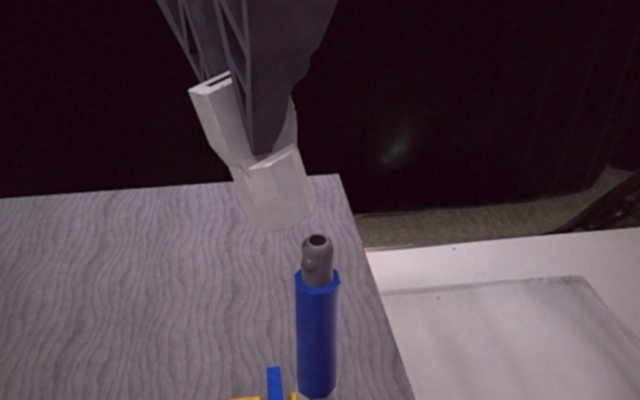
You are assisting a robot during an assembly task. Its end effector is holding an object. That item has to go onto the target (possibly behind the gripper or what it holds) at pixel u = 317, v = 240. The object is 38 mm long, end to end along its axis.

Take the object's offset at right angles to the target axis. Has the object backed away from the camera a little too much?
Yes
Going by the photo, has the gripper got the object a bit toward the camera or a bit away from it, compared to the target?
A bit away from the camera, 4.2 mm.
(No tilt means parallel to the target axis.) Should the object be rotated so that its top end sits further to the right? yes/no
yes
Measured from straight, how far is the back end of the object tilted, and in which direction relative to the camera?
6°, away from the camera
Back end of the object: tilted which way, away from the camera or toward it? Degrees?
Away from the camera, 6°
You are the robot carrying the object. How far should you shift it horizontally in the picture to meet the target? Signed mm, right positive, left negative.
+8.8 mm
